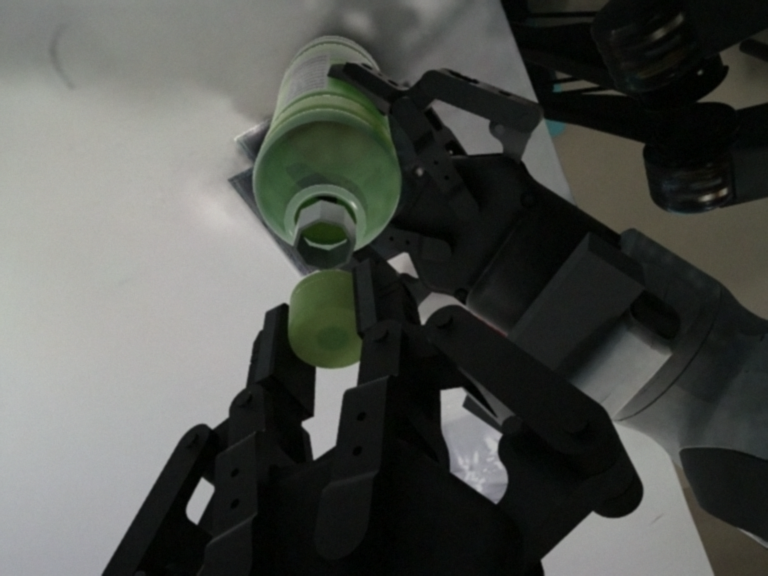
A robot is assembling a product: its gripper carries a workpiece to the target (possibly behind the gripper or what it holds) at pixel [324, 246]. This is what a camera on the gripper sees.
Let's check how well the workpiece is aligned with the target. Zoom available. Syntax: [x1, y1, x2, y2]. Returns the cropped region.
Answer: [240, 170, 450, 380]
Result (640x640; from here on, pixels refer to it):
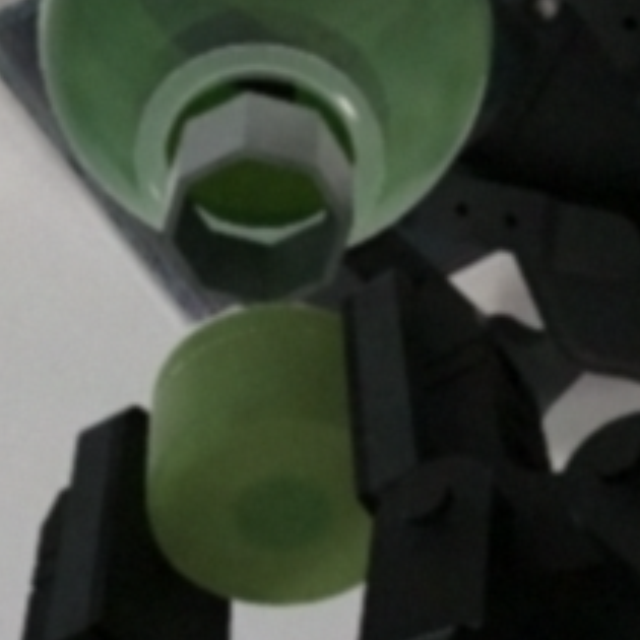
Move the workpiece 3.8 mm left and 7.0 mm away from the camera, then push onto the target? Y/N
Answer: No. That move goes the wrong way. Move the workpiece 3.8 mm left and 7.0 mm towards the camera. Then push it straight on.
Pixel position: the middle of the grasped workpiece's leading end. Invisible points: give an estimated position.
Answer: (281, 409)
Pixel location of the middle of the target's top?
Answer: (256, 232)
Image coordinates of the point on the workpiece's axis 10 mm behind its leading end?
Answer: (282, 466)
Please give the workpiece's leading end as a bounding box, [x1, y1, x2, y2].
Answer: [151, 304, 408, 507]
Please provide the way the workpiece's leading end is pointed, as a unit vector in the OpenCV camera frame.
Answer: [-0.08, -0.59, 0.80]
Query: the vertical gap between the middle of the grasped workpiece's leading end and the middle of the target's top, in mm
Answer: 27.2
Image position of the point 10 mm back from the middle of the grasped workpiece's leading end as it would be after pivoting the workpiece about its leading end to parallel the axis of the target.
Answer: (279, 464)
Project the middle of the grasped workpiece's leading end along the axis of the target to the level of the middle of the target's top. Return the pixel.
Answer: (284, 282)
